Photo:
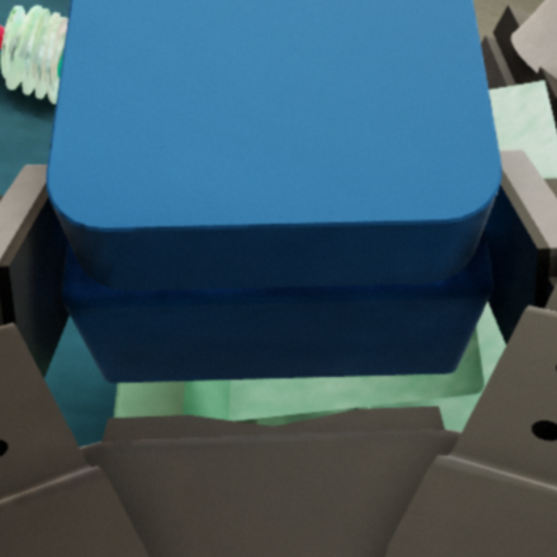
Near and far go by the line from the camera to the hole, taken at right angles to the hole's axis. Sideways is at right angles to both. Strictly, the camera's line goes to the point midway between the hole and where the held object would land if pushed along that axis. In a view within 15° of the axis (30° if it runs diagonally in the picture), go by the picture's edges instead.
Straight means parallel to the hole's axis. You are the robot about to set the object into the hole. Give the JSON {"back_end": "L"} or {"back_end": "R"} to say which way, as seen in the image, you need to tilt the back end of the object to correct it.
{"back_end": "L"}
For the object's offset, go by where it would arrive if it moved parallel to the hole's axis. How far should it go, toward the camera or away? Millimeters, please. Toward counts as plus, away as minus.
-8 mm
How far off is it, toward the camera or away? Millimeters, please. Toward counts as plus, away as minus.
+8 mm
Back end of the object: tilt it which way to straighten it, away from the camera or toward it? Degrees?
Away from the camera, 11°
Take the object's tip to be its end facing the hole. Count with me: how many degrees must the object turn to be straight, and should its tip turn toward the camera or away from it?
11 degrees, toward the camera.
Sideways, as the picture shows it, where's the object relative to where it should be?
Too far left
